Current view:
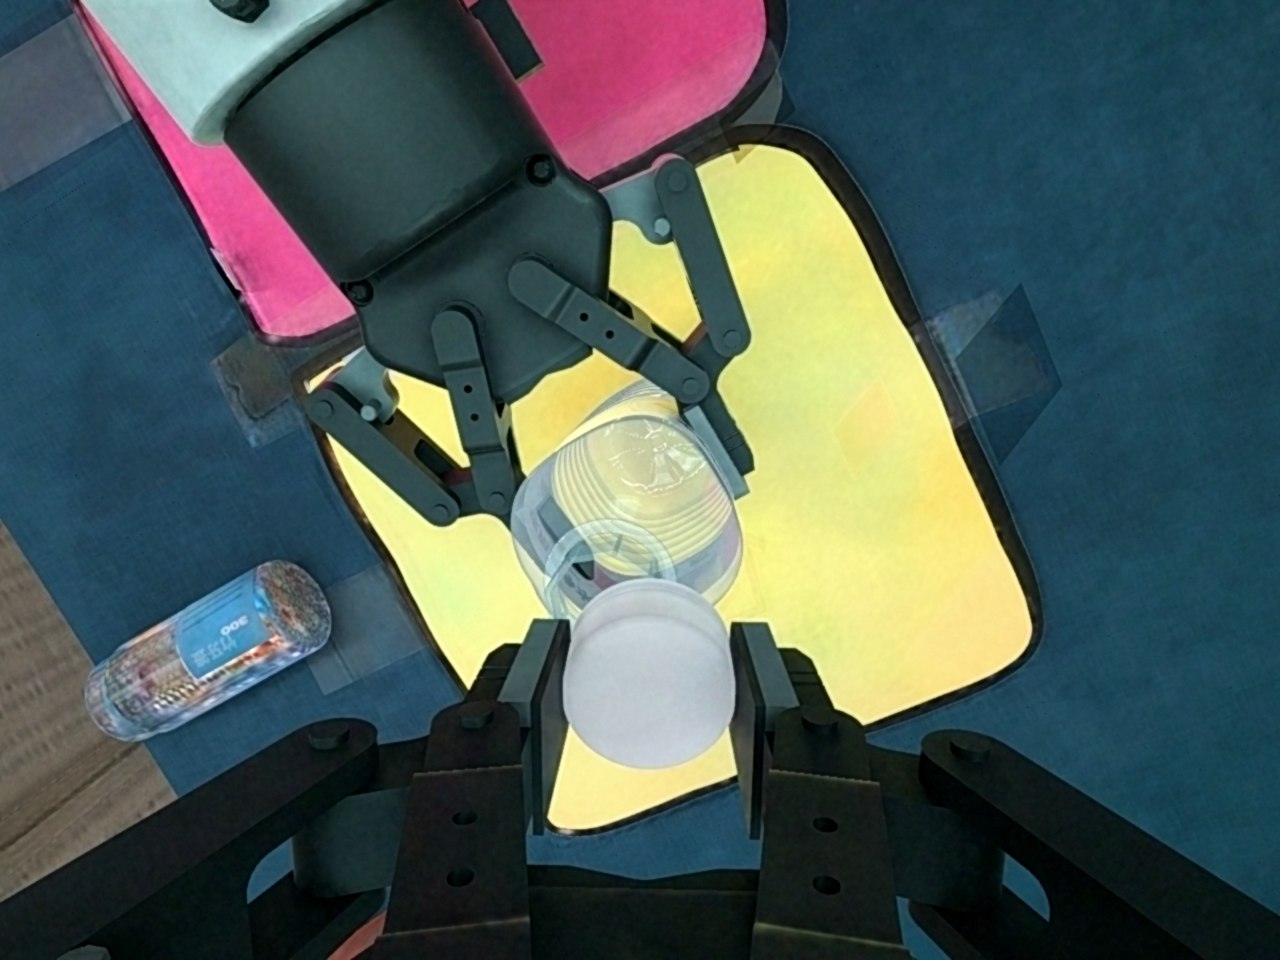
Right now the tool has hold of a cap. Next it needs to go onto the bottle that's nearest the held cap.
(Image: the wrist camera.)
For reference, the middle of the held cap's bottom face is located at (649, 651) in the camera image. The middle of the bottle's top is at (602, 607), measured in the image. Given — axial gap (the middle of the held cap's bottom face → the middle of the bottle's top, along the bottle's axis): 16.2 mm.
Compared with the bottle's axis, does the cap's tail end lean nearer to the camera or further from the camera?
Further
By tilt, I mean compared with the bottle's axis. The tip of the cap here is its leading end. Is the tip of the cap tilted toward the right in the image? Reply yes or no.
no
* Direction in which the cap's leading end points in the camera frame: [0.02, -0.31, 0.95]
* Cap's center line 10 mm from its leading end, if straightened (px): (645, 673)
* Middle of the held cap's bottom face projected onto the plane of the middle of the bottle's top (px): (655, 620)
